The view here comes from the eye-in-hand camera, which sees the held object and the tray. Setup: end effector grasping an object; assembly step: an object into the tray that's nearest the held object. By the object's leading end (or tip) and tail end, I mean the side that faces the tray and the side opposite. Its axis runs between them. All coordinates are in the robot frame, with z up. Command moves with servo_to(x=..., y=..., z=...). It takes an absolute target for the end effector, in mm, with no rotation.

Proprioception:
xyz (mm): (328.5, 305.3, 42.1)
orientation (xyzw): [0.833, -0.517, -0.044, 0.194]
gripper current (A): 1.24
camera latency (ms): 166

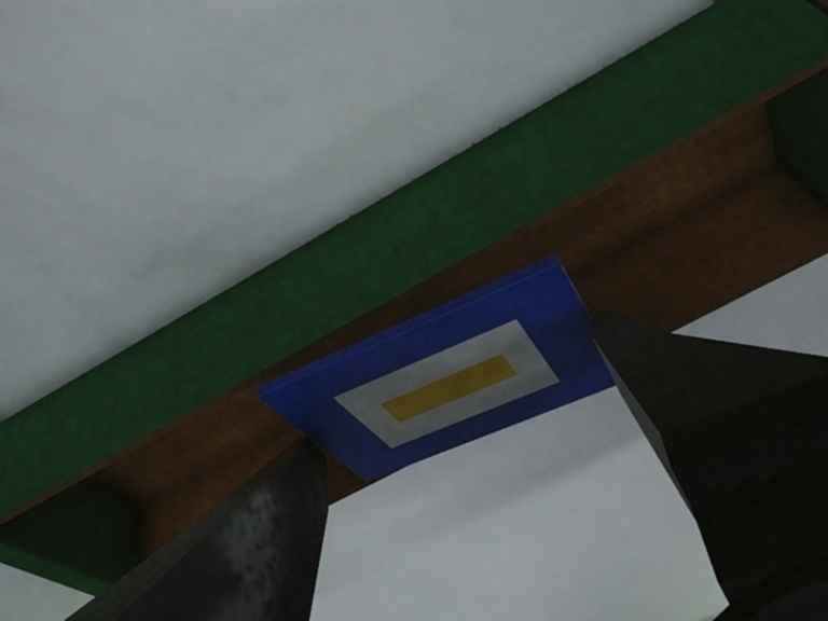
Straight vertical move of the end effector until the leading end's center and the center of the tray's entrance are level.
servo_to(x=328.5, y=305.3, z=34.3)

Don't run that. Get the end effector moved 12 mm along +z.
servo_to(x=328.5, y=305.3, z=54.1)
